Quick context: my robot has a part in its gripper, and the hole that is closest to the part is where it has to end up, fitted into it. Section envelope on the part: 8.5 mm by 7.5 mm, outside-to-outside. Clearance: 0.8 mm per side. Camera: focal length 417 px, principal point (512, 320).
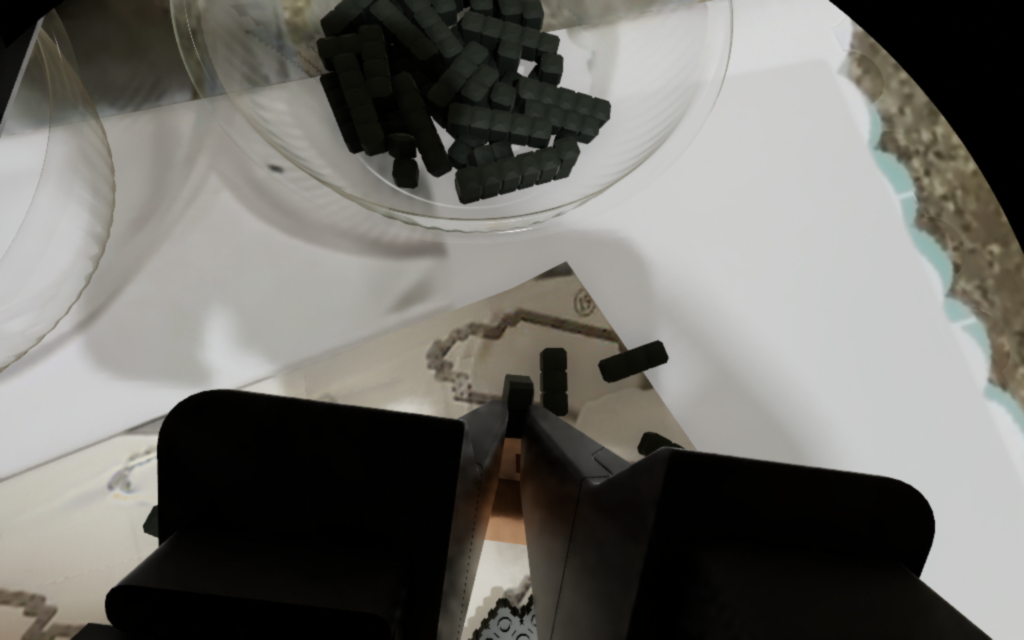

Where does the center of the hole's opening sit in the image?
(532, 465)
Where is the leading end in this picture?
(512, 433)
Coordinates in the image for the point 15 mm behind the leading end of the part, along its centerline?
(520, 381)
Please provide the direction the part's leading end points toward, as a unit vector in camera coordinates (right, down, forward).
[-0.15, 0.97, 0.18]
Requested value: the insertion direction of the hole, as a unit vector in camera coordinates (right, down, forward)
[-0.15, 0.97, 0.17]
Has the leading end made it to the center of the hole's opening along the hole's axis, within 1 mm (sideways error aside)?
no
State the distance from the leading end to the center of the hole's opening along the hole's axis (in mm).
7.2 mm
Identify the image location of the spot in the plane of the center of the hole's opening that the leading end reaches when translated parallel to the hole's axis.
(508, 457)
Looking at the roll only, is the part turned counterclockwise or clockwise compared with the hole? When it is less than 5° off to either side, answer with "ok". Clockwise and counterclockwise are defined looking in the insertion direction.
counterclockwise
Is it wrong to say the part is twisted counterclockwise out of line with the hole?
No
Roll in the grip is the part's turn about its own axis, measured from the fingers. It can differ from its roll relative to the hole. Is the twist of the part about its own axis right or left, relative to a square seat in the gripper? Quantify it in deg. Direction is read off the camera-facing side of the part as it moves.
right, 8°
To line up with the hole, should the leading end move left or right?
right
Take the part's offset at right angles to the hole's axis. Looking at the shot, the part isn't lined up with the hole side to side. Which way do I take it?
Right
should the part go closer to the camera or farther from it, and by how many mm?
closer to the camera, 1.6 mm
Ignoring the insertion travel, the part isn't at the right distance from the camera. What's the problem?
It's too far from the camera.
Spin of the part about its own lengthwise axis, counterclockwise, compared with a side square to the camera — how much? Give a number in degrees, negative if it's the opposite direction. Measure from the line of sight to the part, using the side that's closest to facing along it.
13
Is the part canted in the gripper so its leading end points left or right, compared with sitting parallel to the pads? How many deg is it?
0°
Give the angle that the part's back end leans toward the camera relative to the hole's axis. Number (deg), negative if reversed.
0
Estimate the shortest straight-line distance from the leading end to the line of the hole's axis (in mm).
7.0 mm
